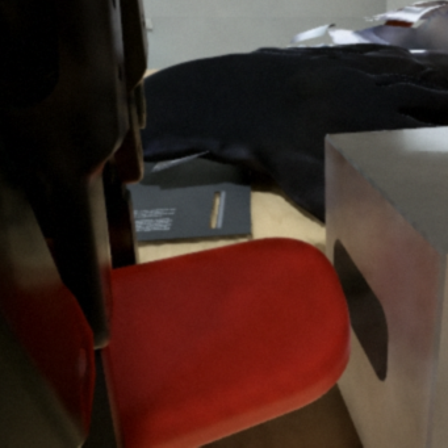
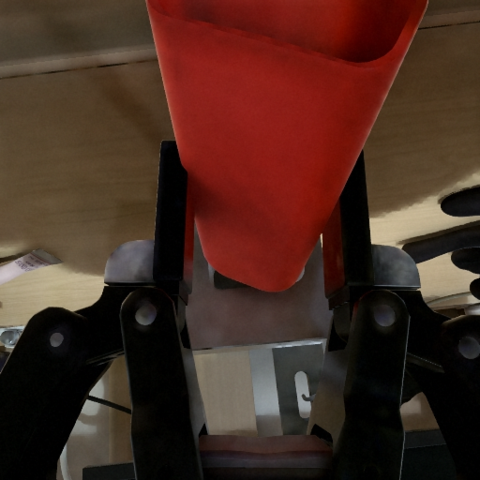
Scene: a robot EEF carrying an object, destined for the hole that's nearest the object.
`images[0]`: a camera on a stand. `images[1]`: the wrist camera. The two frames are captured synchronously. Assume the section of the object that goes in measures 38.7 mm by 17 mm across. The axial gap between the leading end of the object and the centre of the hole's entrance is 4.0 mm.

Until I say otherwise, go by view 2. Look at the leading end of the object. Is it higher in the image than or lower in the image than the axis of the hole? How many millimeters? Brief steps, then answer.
Leading end at [251, 269], hole at [256, 264]
Gap along the axis ≈ 4.0 mm
Pushed straight in, it lands at [251, 272]
Its miss has a component of 7.6 px toward the bottom of the picture
Scale that way ≈ 2.37 px/mm
Offset = 7.6 / 2.37 = 3.2 mm
Answer: Lower, 3.2 mm
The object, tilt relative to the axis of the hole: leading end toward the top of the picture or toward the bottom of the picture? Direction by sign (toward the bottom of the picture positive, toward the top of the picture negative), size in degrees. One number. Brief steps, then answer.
Leading end at [251, 269]
50 mm back along its center line: [258, 200]
If it were straight, that would be at [254, 226]
The difference has a component of 26.9 px toward the top of the picture
At about 3.28 px/mm, that's 26.9 / 3.28 = 8.2 mm
Its rear end leans asin(8.2 / 50) = 9° that way, so its leading end points toward the bottom of the picture
Answer: 9
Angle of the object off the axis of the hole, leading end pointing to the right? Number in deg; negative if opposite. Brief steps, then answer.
Leading end at [251, 269]
50 mm back along its center line: [258, 200]
If it were straight, that would be at [254, 226]
The difference has a component of 4.1 px to the right
At about 3.53 px/mm, that's 4.1 / 3.53 = 1.2 mm
Its rear end leans asin(1.2 / 50) = 1° that way, so its leading end points to the left
Answer: -1
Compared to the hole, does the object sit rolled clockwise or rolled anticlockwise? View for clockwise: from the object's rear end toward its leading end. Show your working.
Across its leading end, its midline runs from [227, 260] to [276, 279]
Matched to the hole, that would run from [225, 271] to [277, 267]
So it's rolled about 27° clockwise
Answer: Clockwise
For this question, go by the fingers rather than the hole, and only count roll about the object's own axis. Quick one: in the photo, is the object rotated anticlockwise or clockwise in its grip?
It's rotated clockwise in its grip.
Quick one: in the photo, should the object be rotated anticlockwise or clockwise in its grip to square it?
It should be rotated anticlockwise in its grip.
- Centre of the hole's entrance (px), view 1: [356, 301]
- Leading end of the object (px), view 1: [342, 299]
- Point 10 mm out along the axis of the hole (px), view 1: [313, 309]
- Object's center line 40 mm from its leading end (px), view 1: [154, 353]
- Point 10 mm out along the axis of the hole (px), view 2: [257, 258]
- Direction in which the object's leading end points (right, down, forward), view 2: [-0.01, 0.47, 0.88]
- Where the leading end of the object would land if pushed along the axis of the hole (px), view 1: [360, 296]
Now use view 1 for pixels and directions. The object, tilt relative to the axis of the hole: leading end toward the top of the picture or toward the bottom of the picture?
Up
